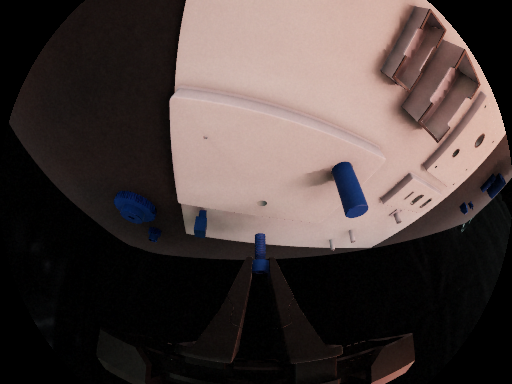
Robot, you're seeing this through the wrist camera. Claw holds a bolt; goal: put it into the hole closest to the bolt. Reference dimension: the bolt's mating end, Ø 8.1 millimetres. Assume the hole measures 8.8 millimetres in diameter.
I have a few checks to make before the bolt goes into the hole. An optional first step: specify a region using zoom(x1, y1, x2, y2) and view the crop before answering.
zoom(220, 170, 350, 300)
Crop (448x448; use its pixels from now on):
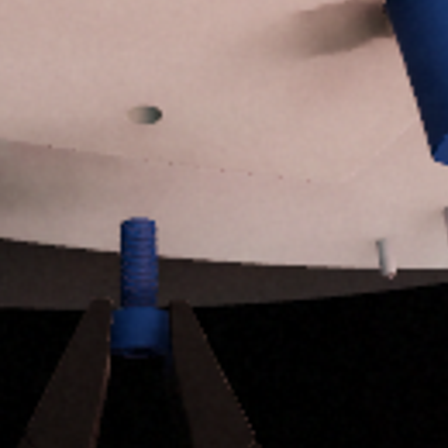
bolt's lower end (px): (138, 224)
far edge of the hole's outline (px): (144, 125)
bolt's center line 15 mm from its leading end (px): (138, 290)
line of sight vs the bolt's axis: 67°
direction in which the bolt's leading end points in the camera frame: [0.01, -0.80, 0.60]
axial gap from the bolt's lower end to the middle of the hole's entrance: 32.1 mm
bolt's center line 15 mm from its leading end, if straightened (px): (138, 290)
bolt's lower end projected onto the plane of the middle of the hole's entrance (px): (137, 103)

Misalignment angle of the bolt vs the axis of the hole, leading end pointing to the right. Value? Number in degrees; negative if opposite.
0

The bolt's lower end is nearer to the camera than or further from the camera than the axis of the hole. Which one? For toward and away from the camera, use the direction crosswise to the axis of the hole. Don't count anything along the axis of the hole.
nearer

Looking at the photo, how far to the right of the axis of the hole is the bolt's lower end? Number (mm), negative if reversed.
-1.6

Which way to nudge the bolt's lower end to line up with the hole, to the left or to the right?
right
